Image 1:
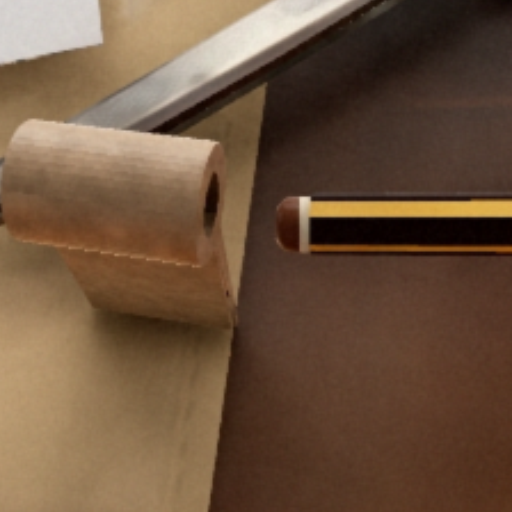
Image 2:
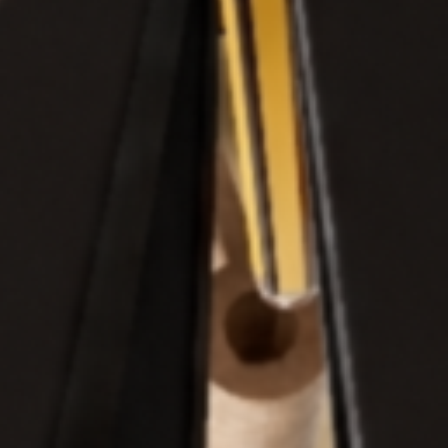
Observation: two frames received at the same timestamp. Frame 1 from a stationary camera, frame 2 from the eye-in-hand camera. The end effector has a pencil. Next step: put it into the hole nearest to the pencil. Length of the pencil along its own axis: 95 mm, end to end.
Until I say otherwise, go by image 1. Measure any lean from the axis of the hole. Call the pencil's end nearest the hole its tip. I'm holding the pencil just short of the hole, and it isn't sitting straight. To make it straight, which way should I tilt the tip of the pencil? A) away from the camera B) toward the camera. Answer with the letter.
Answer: A
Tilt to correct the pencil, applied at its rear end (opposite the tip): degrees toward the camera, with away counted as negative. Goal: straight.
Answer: 2°
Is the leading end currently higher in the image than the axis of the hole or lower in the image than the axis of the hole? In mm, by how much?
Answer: lower, 1.3 mm
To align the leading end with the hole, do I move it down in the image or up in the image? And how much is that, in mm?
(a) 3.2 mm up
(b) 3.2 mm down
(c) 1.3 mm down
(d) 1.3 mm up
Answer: d
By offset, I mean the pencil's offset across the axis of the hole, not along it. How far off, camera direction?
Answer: 1.8 mm too close to the camera.
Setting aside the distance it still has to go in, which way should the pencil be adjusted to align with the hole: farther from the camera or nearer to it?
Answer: Farther
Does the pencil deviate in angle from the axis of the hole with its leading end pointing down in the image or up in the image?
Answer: down
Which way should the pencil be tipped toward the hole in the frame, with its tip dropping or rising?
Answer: rising
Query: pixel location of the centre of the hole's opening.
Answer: [211, 205]
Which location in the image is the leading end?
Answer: [277, 224]
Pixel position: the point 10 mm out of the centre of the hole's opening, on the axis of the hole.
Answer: [291, 215]
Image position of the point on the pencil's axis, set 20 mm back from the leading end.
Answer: [448, 224]
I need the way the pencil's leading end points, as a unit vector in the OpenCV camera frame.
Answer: [-0.99, -0.01, 0.16]
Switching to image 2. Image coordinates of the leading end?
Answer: [288, 282]
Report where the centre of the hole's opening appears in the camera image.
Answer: [261, 325]
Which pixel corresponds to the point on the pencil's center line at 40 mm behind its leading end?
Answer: [269, 48]
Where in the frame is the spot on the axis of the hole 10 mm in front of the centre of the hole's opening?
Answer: [268, 271]
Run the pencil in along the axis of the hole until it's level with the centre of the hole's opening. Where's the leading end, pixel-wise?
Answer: [282, 328]
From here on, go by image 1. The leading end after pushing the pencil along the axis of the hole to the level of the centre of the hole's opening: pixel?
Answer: [207, 215]
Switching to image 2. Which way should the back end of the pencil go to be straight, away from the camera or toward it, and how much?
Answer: Away from the camera, 5 degrees.
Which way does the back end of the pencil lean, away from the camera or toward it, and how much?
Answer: Toward the camera, 5 degrees.
